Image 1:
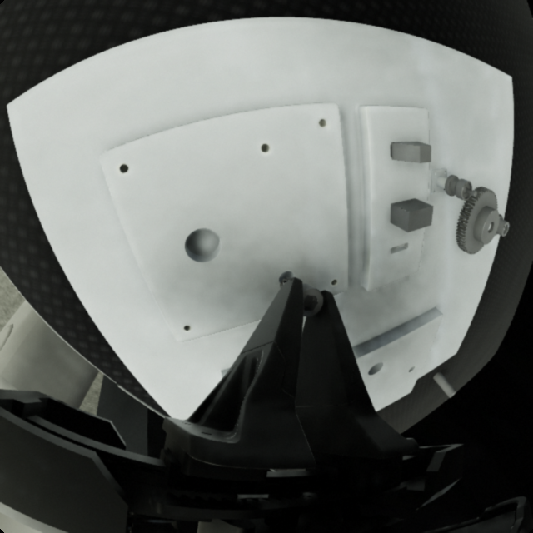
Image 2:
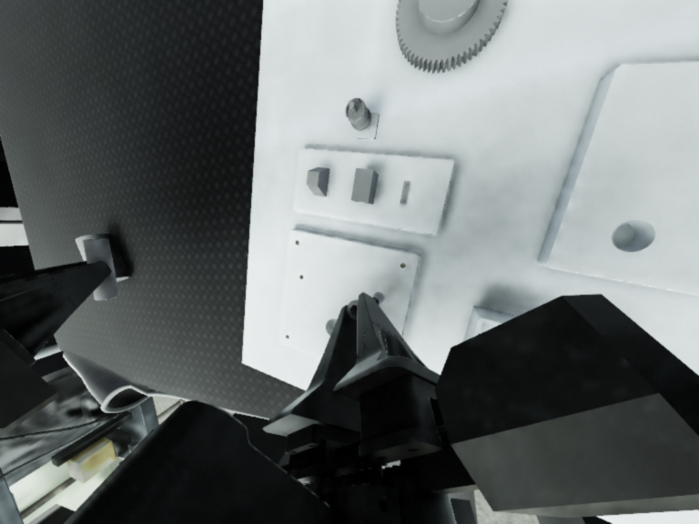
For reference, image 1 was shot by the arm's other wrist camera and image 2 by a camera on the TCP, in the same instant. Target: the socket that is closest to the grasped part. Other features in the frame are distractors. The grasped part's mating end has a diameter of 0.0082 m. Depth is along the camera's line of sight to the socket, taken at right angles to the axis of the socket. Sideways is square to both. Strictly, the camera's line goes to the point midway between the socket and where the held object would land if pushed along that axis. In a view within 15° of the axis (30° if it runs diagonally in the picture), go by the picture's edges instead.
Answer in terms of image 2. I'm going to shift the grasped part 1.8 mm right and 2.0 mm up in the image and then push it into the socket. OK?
No. Swing the grasped part's tail end 14 deg right and 6 deg down in the image, pivoting on its leading end. Then make that move, and slide it straight in.
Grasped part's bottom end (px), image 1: [287, 284]
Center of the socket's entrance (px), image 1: [287, 278]
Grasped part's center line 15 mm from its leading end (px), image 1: [298, 293]
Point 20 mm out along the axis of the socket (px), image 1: [300, 299]
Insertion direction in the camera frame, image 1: [-0.27, -0.47, 0.84]
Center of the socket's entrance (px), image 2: [378, 297]
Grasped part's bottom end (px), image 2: [374, 302]
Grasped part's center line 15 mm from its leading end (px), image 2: [364, 306]
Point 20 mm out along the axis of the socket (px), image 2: [372, 306]
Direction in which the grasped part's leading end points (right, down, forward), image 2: [0.55, -0.03, 0.84]
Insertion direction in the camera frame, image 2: [0.33, -0.16, 0.93]
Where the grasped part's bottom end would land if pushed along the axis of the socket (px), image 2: [376, 299]
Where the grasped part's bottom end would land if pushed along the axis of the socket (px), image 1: [282, 277]

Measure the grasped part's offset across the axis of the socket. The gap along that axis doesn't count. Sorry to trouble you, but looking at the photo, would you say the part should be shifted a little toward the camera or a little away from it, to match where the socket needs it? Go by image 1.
away

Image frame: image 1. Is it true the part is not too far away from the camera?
Yes
